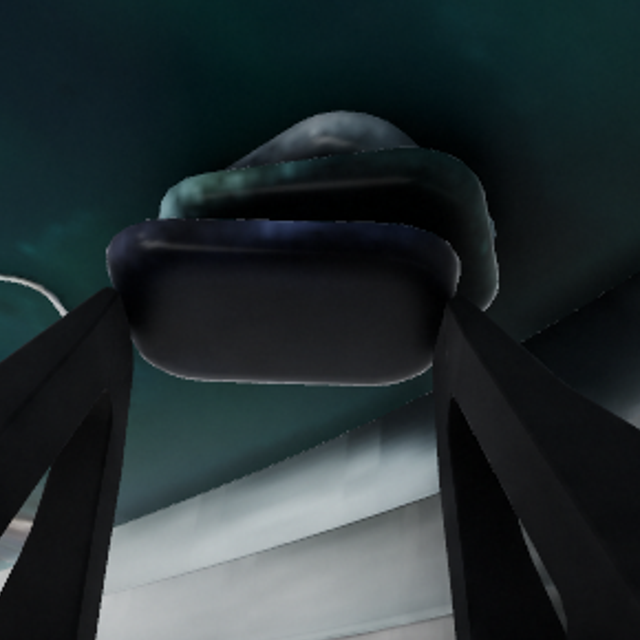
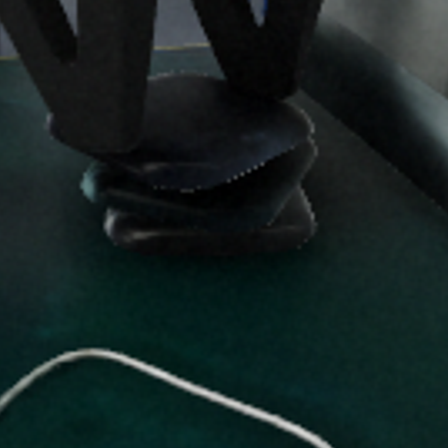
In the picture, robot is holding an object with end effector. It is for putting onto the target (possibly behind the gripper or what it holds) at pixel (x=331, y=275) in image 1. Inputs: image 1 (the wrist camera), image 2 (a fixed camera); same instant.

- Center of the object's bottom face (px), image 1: x=283, y=305
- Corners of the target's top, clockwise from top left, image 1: x=147, y=211, x=463, y=171, x=494, y=329, x=232, y=351
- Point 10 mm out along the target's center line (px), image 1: x=326, y=333
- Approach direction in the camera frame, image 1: [0.08, -0.72, 0.69]
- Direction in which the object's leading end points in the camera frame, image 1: [0.03, -0.76, 0.65]
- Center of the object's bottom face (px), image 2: x=183, y=127
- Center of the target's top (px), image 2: x=206, y=148
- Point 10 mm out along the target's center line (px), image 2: x=207, y=101
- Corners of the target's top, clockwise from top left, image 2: x=72, y=173, x=172, y=101, x=318, y=125, x=253, y=215
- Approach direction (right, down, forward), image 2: [-0.04, 0.95, 0.31]
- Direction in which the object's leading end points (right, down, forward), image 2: [-0.11, 0.95, 0.30]
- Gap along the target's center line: 6.3 mm
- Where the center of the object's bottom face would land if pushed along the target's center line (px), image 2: x=183, y=157
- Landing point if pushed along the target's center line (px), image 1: x=288, y=269
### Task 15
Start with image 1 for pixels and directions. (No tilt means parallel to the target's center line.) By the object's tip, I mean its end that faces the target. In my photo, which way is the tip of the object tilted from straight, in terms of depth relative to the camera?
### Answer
Toward the camera
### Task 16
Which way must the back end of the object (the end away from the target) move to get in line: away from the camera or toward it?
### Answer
Toward it
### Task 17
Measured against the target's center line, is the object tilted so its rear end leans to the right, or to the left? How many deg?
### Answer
3° right
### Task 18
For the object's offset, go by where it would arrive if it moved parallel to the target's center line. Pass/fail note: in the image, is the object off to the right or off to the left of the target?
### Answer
Off to the left
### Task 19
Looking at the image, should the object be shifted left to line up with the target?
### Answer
No
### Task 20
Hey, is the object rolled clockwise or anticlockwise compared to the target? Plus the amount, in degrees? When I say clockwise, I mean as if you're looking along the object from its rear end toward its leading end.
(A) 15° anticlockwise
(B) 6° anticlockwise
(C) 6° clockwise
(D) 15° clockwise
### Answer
D
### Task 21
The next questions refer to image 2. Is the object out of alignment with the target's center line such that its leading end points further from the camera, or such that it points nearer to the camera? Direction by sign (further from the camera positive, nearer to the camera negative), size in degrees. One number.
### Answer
0
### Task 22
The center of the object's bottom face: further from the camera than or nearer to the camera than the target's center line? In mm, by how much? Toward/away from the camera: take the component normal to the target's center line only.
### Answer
4.4 mm nearer
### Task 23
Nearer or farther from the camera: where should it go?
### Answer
farther
